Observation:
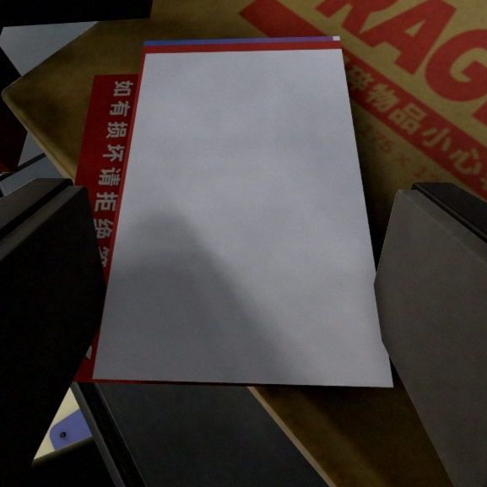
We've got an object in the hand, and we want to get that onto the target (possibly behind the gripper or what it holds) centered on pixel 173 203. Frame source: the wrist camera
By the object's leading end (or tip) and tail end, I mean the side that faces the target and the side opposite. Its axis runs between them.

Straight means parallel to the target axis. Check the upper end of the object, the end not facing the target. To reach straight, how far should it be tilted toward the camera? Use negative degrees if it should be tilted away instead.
4°

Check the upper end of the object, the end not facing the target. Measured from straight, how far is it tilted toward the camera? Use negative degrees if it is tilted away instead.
-4°

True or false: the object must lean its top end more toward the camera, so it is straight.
True

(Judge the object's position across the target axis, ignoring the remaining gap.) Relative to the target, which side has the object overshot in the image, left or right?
Right
